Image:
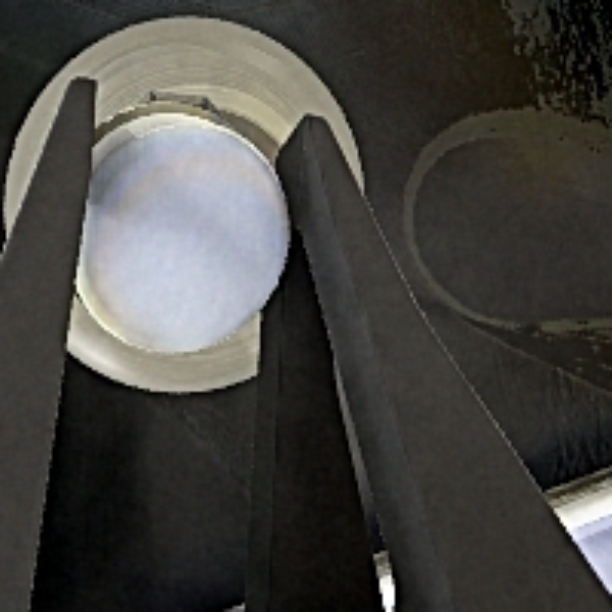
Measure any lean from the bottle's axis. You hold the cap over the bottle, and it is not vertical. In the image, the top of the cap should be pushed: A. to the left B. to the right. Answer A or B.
A
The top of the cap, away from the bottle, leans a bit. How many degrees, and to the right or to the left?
13° to the right
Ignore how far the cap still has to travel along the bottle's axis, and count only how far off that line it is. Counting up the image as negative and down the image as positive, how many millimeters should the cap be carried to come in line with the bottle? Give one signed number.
-8.6 mm
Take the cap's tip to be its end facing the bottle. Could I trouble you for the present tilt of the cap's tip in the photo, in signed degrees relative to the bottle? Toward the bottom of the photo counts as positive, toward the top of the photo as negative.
-11°
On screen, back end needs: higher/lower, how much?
Higher, 11°
